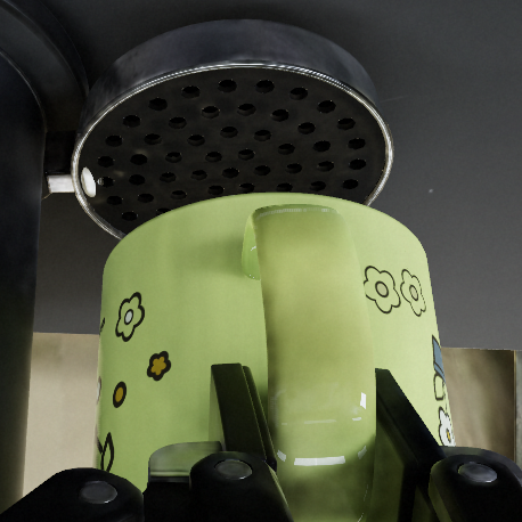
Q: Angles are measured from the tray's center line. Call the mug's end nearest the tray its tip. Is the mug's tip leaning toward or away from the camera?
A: It's leaning toward the camera.

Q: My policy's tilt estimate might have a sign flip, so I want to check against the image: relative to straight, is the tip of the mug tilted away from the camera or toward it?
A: The tip is tilted toward the camera.

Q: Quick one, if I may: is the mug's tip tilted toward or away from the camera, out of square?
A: Toward

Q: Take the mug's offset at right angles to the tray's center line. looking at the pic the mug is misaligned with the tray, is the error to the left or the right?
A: to the right

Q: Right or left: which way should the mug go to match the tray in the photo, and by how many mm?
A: Left, 10.5 mm
